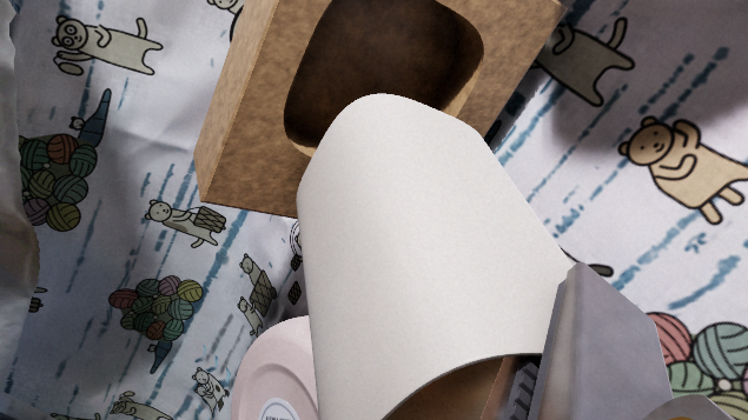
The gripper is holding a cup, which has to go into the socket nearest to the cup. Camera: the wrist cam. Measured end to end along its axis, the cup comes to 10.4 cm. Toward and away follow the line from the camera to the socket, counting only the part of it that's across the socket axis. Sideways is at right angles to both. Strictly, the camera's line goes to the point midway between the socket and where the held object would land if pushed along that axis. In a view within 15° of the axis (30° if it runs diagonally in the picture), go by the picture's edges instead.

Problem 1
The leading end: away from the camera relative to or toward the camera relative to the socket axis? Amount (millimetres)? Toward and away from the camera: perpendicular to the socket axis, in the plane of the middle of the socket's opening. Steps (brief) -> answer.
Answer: Leading end at (389, 175), socket at (387, 91)
Gap along the axis ≈ 7.9 mm
Pushed straight in, it lands at (382, 164)
Its miss has a component of 55.5 px away from the camera
Scale that way ≈ 2.1 px/mm
Offset = 55.5 / 2.1 = 26.4 mm
Final answer: 26.4 mm away
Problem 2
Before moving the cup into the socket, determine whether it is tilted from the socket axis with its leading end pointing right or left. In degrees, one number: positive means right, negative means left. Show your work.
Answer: Leading end at (389, 175)
50 mm back along its center line: (425, 270)
If it were straight, that would be at (447, 261)
The difference has a component of 22.3 px left
At about 3.13 px/mm, that's 22.3 / 3.13 = 7.1 mm
Its back end leans asin(7.1 / 50) = 8° that way, so its leading end points right
Final answer: 8
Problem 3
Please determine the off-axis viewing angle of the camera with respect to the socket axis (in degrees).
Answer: 33
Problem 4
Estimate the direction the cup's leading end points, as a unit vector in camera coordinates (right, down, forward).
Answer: [-0.21, -0.66, 0.72]
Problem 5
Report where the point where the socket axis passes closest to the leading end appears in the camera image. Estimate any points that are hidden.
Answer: (395, 100)
